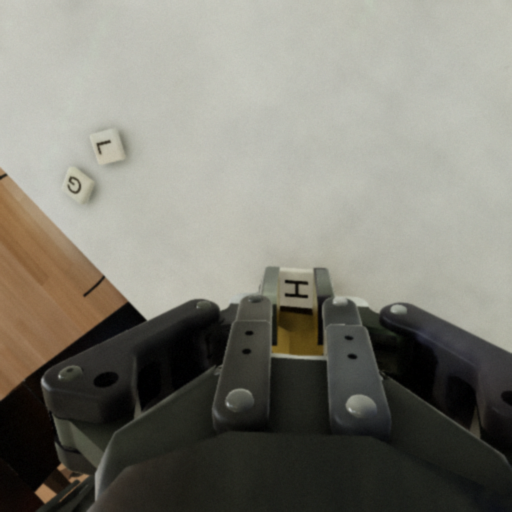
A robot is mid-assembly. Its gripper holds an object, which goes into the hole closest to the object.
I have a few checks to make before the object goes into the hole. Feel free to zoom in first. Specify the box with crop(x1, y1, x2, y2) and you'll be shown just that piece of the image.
crop(240, 240, 340, 340)
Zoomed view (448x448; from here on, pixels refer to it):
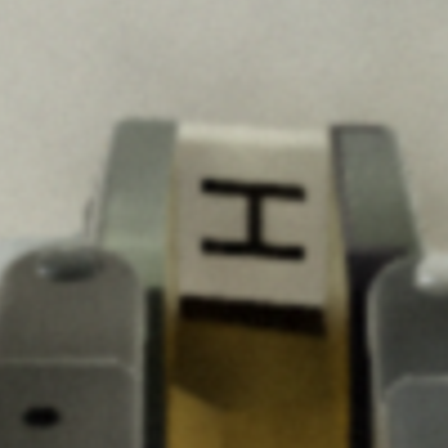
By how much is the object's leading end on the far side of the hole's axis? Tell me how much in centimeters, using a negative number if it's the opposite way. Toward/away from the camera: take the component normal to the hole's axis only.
+0.3
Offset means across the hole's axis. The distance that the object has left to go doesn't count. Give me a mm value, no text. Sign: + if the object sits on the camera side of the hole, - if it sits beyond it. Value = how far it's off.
-3
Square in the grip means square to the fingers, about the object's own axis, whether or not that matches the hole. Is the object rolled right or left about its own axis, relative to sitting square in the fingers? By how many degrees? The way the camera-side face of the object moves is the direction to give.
8° left
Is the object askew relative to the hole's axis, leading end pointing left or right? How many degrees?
1° right
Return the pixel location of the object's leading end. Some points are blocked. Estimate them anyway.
(258, 294)
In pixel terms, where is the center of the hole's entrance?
(263, 311)
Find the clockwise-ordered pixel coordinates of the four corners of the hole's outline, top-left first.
(176, 284), (366, 309), (357, 340), (161, 313)
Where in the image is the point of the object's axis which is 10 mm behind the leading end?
(258, 210)
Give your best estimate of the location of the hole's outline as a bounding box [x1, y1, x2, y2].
[161, 284, 366, 340]
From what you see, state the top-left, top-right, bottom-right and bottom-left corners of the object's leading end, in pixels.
(177, 277), (346, 291), (342, 312), (169, 296)
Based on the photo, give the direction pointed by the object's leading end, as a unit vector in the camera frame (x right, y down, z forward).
[0.03, 0.94, 0.34]
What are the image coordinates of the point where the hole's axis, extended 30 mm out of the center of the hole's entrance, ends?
(272, 49)
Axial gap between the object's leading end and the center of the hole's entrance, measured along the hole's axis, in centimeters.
0.0 cm
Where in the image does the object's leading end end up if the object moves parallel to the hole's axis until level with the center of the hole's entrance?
(258, 297)
